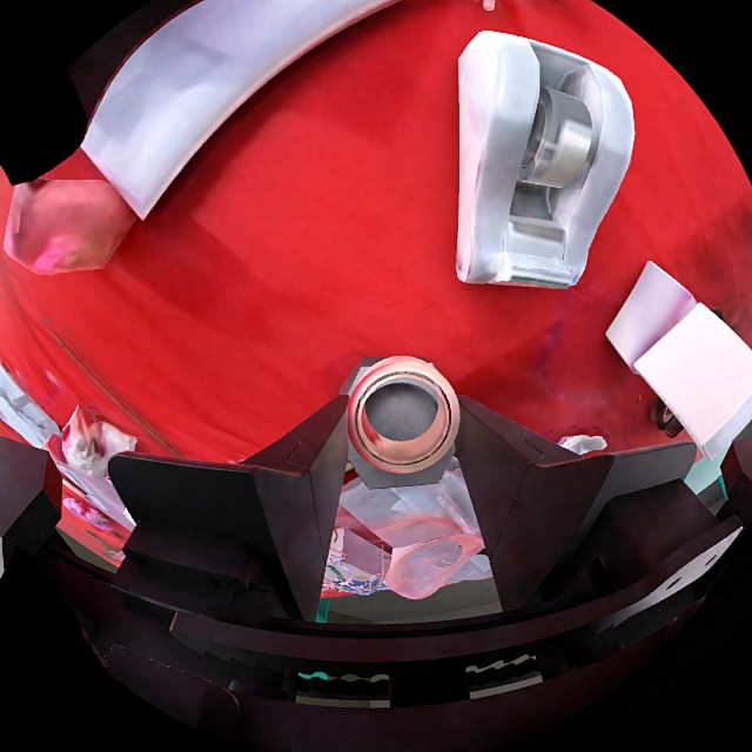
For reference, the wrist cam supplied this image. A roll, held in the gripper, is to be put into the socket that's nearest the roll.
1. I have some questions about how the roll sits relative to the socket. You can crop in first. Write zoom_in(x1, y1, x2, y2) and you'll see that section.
zoom_in(270, 310, 480, 520)
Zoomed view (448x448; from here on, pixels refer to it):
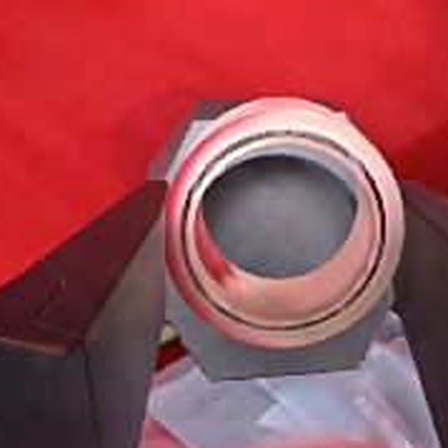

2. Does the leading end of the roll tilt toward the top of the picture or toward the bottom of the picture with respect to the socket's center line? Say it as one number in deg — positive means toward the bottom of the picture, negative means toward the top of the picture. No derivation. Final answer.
-13

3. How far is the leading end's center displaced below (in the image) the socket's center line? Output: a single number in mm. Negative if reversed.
-9.3

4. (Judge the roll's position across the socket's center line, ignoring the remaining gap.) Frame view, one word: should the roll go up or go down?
down

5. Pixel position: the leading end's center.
(280, 203)

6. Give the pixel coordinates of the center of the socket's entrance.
(278, 248)

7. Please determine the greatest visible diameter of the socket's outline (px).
187

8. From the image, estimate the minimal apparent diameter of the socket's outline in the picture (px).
182

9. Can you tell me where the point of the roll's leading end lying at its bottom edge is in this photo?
(278, 302)

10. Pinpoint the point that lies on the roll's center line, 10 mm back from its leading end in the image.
(282, 219)

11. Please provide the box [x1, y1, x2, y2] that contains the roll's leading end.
[175, 97, 383, 302]

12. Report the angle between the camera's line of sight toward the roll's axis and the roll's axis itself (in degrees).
15

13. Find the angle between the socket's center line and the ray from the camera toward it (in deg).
8

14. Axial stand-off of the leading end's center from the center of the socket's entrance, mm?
Can't tell exactly when looking along the axis: roughly 6 to 21 mm. A side view would settle it.

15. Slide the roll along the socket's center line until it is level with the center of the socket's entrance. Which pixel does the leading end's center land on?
(270, 201)

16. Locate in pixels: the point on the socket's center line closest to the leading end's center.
(289, 257)
